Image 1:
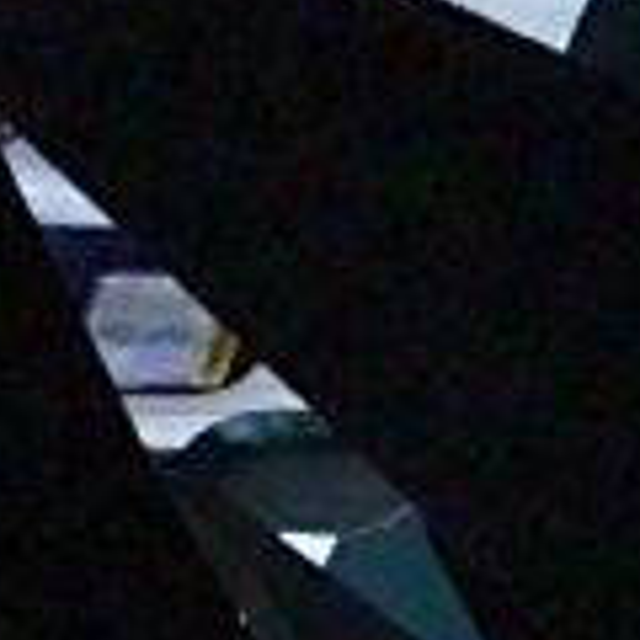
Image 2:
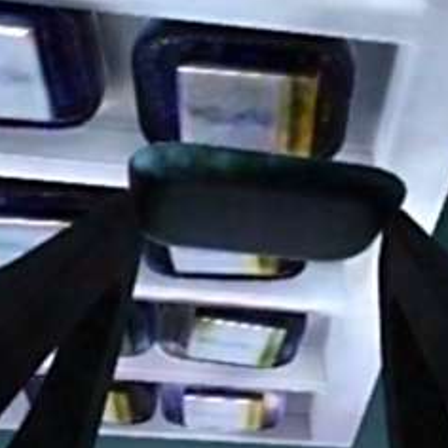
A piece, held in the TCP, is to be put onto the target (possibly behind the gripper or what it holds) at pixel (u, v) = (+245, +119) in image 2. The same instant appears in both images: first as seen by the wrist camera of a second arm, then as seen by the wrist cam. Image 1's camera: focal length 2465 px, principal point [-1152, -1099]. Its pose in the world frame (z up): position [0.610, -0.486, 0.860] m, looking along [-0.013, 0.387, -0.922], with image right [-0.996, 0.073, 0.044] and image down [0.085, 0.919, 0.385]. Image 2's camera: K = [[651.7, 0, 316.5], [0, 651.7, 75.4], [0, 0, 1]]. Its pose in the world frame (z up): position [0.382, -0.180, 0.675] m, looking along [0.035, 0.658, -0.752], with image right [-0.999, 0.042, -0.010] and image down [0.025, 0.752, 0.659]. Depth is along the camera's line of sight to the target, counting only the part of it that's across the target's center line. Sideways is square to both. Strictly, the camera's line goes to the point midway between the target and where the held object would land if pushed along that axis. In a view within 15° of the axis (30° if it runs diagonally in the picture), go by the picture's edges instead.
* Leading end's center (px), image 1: [299, 464]
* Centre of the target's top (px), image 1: [162, 337]
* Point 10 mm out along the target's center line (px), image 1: [194, 392]
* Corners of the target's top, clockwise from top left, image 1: [99, 281], [266, 281], [224, 391], [60, 392]
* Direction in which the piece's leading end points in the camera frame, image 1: [-0.03, -0.59, 0.80]
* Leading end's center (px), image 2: [262, 203]
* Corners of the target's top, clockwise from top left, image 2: [173, 67], [318, 77], [308, 164], [180, 156]
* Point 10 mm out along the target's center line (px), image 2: [241, 154]
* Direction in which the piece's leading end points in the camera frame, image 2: [0.03, -0.82, 0.57]
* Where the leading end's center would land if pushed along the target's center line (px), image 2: [272, 97]
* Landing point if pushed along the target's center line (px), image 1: [204, 308]

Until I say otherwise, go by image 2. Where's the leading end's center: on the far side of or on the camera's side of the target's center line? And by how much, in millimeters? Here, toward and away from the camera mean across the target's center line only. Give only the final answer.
Camera's side, 7.3 mm

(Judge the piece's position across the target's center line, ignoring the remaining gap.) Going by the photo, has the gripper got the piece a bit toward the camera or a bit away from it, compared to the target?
A bit toward the camera, 7.3 mm.

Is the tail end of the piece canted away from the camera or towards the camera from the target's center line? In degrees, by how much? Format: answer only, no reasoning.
Away, 13.7 deg

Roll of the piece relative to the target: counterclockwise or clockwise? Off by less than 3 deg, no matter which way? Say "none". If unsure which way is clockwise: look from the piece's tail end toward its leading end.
Clockwise

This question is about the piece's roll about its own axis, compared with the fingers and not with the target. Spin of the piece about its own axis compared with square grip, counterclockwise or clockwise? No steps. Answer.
Clockwise

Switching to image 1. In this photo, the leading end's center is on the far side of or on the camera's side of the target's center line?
Camera's side

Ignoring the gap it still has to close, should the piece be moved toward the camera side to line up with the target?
No
